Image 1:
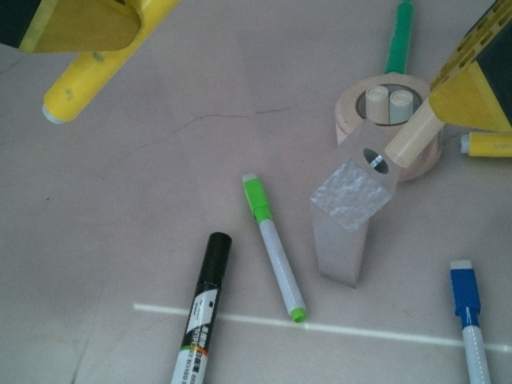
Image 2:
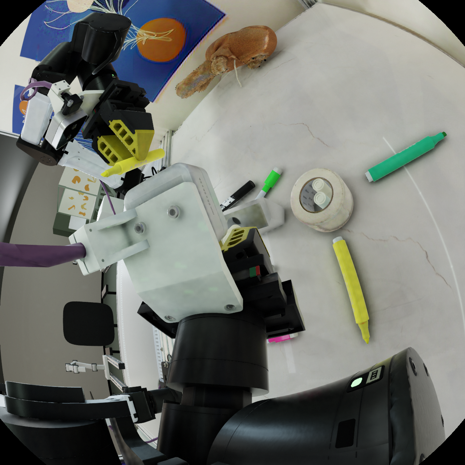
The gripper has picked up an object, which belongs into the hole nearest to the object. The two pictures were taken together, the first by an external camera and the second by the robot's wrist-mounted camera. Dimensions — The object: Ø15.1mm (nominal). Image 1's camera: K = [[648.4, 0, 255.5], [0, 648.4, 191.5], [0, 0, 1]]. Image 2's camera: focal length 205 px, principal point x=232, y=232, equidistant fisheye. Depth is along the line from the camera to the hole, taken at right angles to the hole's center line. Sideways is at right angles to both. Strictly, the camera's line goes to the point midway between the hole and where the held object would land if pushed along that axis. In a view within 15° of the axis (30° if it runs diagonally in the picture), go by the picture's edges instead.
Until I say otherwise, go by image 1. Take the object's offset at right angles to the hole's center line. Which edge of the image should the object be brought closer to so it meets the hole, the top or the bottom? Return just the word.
top
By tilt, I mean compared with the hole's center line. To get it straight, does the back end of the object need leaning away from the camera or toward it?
Toward the camera
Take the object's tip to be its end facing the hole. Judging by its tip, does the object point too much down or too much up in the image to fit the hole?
down
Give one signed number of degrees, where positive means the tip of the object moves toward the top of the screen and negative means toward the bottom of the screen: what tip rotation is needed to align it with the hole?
7
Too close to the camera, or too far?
Too far.
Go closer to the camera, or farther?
Closer.
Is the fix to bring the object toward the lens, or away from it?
Toward the lens, 3 mm.
